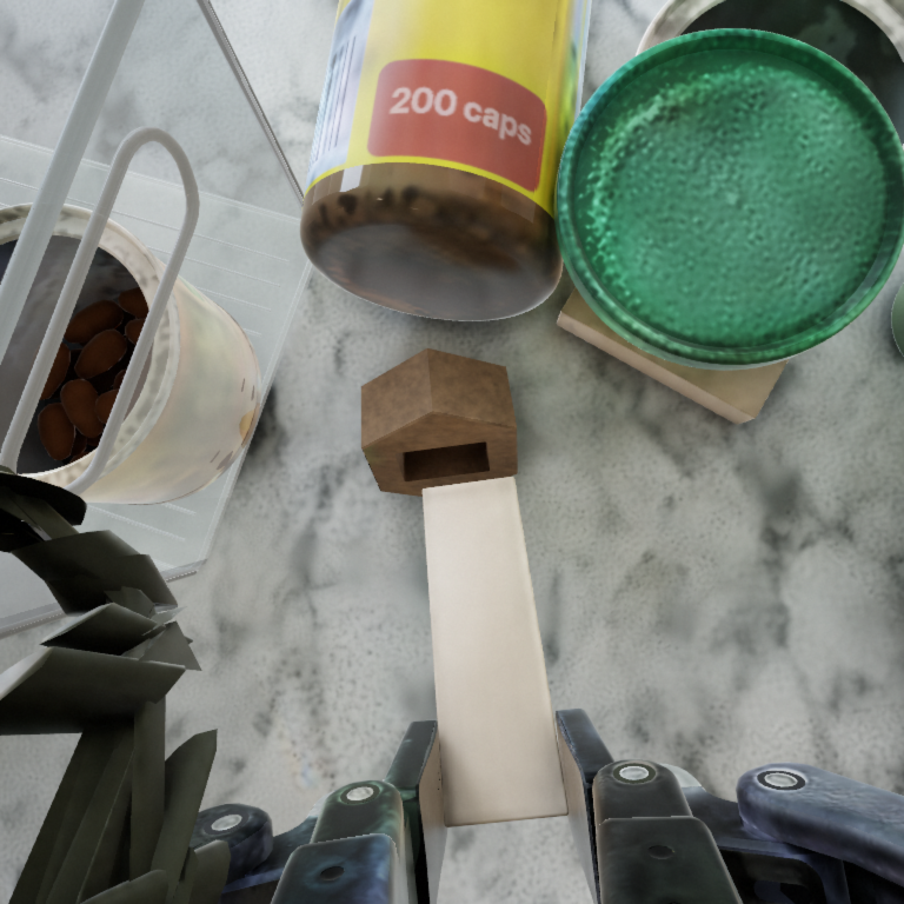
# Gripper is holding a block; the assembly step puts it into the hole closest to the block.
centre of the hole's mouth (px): (444, 462)
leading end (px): (470, 494)
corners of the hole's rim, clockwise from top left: (394, 453), (486, 441), (489, 470), (404, 481)
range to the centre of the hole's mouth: 17.5 cm
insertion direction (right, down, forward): [-0.09, -0.84, 0.54]
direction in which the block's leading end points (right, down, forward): [-0.09, -0.85, 0.53]
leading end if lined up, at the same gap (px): (448, 511)
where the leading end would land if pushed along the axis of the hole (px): (464, 444)

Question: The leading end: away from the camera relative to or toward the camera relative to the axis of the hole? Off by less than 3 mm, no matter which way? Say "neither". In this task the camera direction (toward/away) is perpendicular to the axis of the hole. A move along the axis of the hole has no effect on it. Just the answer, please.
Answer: toward

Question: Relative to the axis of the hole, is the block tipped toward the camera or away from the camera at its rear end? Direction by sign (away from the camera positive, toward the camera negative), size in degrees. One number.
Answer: 1

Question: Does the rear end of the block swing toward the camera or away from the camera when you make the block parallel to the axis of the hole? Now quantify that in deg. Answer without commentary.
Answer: toward, 1°

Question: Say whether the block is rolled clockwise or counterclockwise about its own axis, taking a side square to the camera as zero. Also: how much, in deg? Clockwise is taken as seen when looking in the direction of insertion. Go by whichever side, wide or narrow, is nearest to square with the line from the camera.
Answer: counterclockwise, 3°

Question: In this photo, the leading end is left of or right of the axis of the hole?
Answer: right

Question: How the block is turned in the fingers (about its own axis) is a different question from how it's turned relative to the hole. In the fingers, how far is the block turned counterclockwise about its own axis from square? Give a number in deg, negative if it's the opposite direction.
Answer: 2
